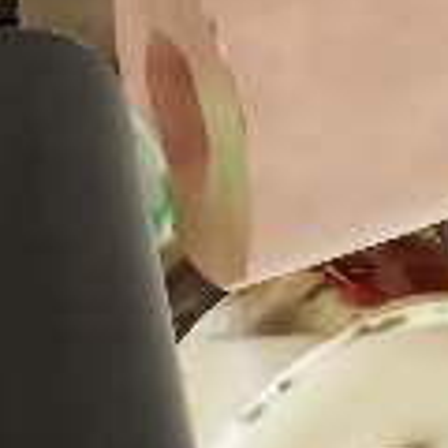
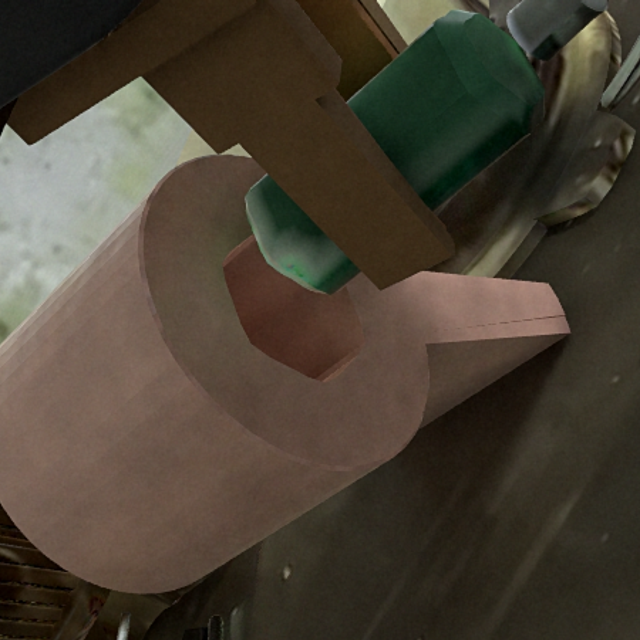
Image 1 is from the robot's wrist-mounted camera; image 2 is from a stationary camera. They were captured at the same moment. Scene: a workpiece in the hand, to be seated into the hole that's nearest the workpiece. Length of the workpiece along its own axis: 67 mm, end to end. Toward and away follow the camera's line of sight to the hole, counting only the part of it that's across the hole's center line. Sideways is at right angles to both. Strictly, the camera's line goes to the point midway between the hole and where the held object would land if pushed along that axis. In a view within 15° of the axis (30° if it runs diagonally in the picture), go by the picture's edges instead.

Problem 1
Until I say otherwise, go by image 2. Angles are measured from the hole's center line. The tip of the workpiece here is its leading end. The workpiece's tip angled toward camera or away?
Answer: toward

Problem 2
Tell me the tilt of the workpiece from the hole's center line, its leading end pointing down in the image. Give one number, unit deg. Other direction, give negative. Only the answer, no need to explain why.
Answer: 0

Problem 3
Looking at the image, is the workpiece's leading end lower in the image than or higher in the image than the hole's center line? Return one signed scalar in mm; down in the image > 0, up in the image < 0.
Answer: -8.5

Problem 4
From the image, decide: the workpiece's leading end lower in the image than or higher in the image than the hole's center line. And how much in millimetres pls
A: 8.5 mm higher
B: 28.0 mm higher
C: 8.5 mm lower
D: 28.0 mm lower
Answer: A
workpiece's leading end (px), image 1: (157, 166)
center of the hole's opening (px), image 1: (175, 112)
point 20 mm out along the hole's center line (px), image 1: (61, 140)
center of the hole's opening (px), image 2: (295, 303)
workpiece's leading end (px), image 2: (289, 244)
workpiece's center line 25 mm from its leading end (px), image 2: (389, 157)
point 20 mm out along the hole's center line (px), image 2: (369, 244)
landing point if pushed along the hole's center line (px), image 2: (268, 263)
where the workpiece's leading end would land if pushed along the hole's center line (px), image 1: (193, 156)

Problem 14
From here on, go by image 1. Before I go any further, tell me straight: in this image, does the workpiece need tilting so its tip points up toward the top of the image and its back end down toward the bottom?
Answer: No
